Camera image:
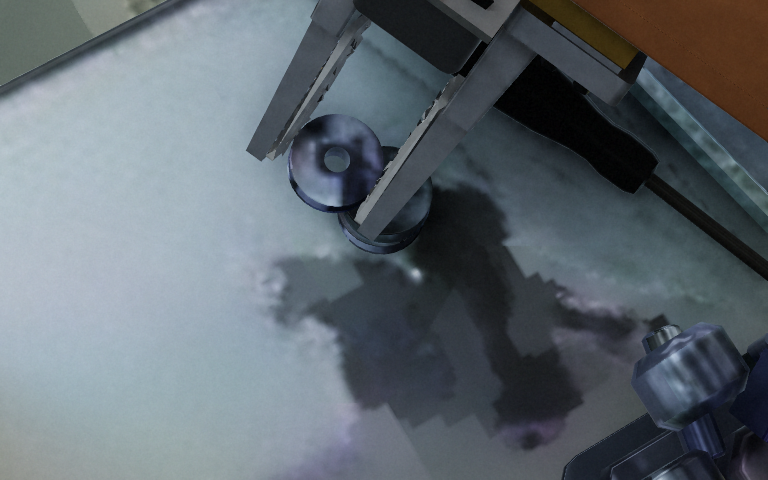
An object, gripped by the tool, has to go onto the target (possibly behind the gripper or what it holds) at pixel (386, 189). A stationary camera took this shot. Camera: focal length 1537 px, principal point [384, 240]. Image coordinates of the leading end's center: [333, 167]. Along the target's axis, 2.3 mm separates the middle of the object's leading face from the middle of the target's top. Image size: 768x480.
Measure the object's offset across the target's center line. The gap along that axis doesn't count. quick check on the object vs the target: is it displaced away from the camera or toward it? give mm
away from the camera, 4.3 mm
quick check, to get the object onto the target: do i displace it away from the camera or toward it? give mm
toward the camera, 4.3 mm
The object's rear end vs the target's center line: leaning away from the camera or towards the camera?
towards
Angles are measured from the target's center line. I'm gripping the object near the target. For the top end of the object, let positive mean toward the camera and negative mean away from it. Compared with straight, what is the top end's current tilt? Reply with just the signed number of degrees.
3.7
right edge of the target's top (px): [433, 191]
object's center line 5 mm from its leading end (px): [335, 163]
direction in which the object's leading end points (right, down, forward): [-0.13, 0.17, 0.98]
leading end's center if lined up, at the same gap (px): [387, 187]
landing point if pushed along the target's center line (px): [333, 170]
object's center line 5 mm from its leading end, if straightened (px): [333, 161]
